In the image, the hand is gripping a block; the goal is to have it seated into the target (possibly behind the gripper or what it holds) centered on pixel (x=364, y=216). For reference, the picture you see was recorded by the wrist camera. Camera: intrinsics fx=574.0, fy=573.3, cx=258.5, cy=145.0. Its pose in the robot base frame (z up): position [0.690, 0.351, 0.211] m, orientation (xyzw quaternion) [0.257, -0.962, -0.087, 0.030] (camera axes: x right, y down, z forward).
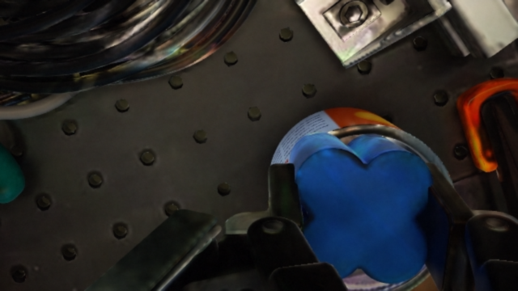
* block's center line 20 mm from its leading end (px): [351, 200]
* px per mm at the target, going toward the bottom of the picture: 2.8
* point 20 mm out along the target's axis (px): [376, 236]
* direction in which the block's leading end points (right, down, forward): [0.01, -0.13, 0.99]
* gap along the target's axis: 0.0036 m
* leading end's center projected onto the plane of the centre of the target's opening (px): [341, 184]
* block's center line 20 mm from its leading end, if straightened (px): [353, 203]

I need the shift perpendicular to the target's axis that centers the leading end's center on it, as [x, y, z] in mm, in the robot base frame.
[-12.9, 5.9, 0.0]

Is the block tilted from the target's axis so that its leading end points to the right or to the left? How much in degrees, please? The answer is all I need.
1° right

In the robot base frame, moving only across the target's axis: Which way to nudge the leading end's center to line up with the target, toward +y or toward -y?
+y

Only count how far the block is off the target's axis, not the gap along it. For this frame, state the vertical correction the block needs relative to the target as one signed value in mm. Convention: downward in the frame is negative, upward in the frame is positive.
-11.5 mm

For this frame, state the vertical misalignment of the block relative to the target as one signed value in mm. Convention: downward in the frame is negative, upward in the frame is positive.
+11.5 mm

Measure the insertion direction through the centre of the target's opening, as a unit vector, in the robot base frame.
[0.00, 0.00, -1.00]

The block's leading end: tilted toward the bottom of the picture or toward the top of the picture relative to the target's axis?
down

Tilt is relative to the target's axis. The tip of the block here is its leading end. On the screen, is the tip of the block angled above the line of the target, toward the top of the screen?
No

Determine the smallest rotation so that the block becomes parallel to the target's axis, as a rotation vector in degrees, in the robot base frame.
[-2, -3, 0]
